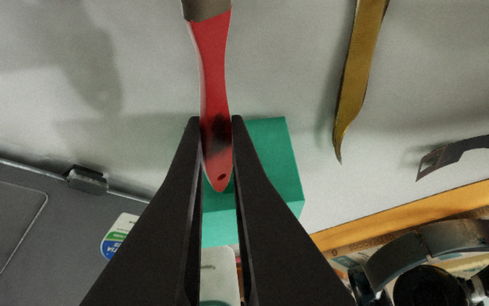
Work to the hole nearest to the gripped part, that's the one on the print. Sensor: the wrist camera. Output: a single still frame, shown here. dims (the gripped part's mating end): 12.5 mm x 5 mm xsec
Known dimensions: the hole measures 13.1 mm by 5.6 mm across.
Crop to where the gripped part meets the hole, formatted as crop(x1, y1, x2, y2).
crop(160, 110, 280, 230)
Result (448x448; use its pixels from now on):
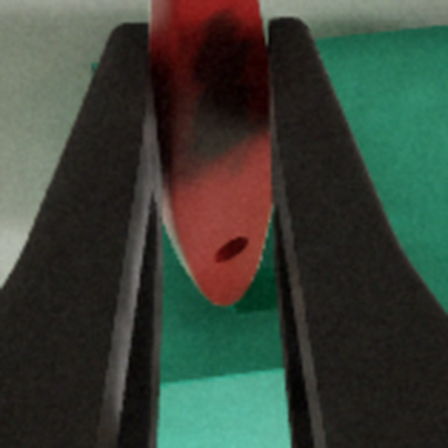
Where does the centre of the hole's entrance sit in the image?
(282,287)
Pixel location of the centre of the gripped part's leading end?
(223,289)
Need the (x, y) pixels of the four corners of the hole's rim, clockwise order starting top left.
(226,273), (331,260), (338,301), (231,314)
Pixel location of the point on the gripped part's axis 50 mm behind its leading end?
(206,47)
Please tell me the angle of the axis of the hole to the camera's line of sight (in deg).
26 degrees
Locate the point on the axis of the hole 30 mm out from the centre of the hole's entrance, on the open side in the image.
(279,162)
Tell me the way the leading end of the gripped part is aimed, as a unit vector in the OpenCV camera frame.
[-0.02, 0.51, 0.86]
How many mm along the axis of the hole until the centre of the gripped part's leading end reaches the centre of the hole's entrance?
2.1 mm
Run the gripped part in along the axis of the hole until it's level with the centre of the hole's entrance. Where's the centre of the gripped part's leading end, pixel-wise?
(224,297)
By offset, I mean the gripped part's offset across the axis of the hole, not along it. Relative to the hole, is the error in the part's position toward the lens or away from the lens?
Toward the lens
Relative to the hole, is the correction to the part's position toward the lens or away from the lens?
Away from the lens
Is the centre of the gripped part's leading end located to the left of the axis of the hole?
Yes
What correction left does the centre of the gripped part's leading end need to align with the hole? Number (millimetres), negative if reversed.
-7.0
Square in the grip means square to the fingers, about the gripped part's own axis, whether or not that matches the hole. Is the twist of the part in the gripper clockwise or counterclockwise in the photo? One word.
counterclockwise
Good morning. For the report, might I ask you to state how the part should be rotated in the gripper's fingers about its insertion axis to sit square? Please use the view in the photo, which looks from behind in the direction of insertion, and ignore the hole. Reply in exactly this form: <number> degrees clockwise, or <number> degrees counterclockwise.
29 degrees clockwise
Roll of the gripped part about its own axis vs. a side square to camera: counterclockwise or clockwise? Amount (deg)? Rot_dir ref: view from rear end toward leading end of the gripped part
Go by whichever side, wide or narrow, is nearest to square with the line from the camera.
Counterclockwise, 26 degrees
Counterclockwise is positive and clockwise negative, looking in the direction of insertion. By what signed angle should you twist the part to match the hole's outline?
-24°
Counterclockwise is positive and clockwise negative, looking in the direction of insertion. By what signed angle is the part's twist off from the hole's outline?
+24°
